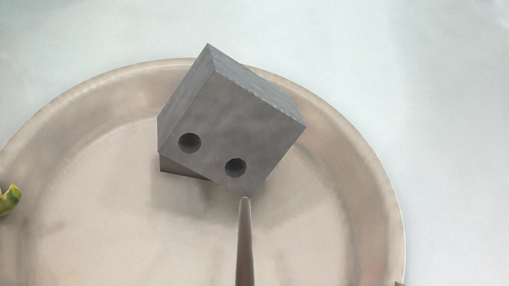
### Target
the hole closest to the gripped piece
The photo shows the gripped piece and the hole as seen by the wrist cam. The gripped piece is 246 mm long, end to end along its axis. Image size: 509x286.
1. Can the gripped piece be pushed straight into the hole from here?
Not yet. Swing the gripped piece's tail end 5.9 deg right and 13.1 deg away from the camera, pivoting on its leading end. Shift the gripped piece 0.2 cm toward the camera. Then push it straight in.
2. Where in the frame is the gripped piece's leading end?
(244, 200)
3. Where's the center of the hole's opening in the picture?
(235, 168)
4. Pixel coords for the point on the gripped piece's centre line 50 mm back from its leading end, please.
(245, 265)
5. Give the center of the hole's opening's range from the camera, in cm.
22.1 cm
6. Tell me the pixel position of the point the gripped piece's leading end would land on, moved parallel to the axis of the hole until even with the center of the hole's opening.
(236, 171)
